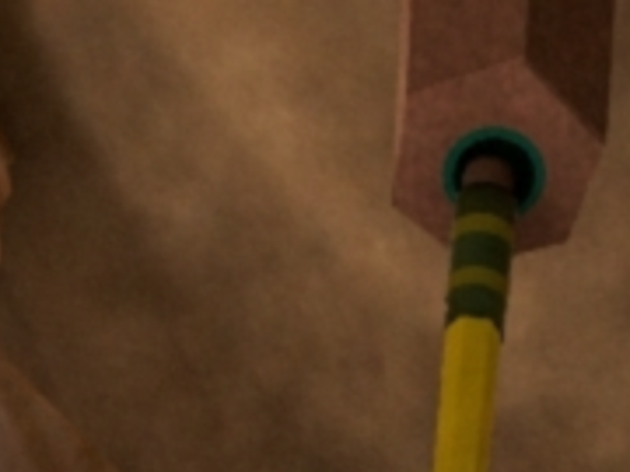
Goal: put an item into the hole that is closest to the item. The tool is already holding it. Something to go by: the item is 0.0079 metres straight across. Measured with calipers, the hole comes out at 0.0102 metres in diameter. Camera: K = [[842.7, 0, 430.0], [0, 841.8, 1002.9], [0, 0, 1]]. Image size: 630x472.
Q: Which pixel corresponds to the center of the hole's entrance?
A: [493, 178]
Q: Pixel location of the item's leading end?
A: [489, 169]
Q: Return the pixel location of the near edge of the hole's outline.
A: [496, 137]
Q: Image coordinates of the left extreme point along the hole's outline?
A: [452, 176]
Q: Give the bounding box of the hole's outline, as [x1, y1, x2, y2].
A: [452, 137, 535, 214]
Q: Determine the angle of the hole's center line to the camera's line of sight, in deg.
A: 48 deg
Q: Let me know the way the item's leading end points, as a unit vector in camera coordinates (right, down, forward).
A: [0.10, -0.97, -0.21]
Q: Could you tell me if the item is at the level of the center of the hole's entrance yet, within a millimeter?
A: Yes
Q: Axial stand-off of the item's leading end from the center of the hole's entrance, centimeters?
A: 0.0 cm
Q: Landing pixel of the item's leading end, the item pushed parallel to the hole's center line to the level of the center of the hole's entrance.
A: [489, 166]
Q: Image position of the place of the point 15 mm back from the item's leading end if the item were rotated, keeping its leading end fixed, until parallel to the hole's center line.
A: [482, 296]
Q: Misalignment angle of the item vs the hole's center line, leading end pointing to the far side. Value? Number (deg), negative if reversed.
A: -9
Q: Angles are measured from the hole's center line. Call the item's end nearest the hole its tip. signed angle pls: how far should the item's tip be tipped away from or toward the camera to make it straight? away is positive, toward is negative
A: +9°
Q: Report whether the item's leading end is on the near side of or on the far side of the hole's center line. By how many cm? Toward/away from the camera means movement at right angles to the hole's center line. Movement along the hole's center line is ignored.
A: Near side, 0.1 cm
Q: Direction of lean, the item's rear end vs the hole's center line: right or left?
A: Left
